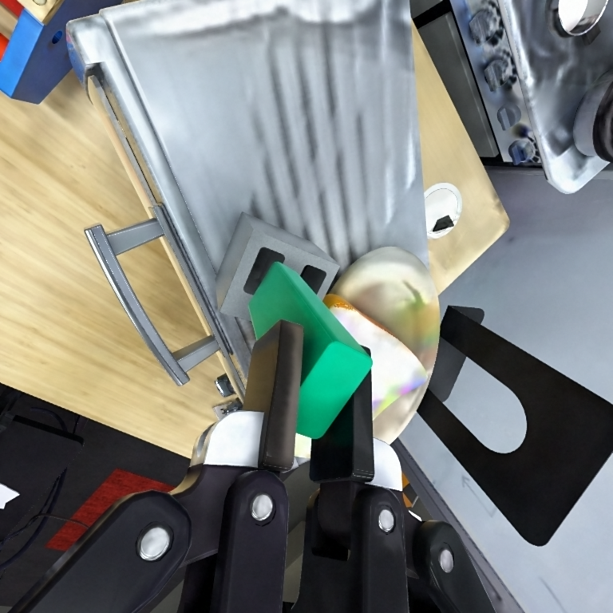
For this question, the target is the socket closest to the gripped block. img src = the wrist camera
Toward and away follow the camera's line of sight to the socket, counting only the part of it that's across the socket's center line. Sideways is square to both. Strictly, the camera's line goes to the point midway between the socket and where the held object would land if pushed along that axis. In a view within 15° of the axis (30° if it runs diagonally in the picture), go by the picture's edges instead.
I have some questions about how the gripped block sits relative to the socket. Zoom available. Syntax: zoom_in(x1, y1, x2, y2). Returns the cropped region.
zoom_in(110, 230, 400, 520)
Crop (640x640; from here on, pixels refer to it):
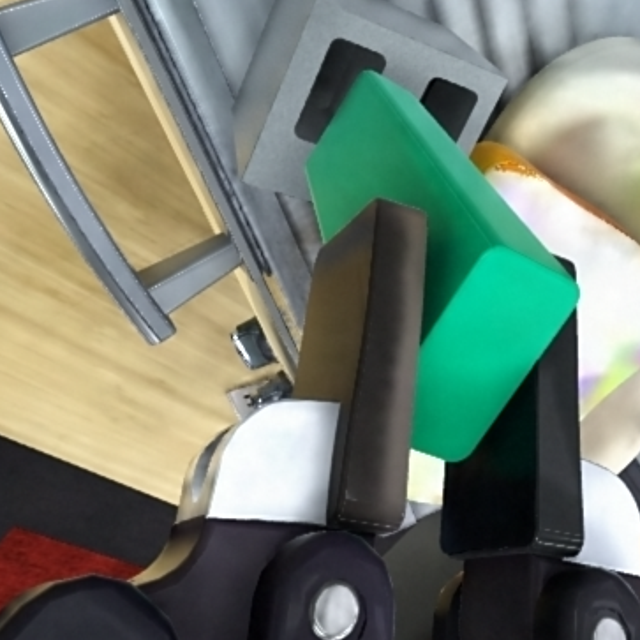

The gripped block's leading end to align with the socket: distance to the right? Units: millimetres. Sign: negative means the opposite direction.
-0.2

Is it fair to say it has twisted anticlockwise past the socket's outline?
No

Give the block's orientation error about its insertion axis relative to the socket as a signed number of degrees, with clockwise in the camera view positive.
8°

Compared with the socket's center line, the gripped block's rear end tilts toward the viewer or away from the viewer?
toward

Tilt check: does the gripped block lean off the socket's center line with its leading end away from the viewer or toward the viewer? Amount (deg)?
5° away
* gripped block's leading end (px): (359, 133)
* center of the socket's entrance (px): (340, 96)
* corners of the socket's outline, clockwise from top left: (334, 34), (389, 57), (345, 153), (291, 135)
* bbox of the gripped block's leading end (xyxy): [300, 65, 419, 198]
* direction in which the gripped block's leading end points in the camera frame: [-0.25, -0.35, 0.90]
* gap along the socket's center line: 26.1 mm
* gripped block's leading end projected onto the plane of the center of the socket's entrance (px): (340, 96)
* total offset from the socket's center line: 0.2 mm
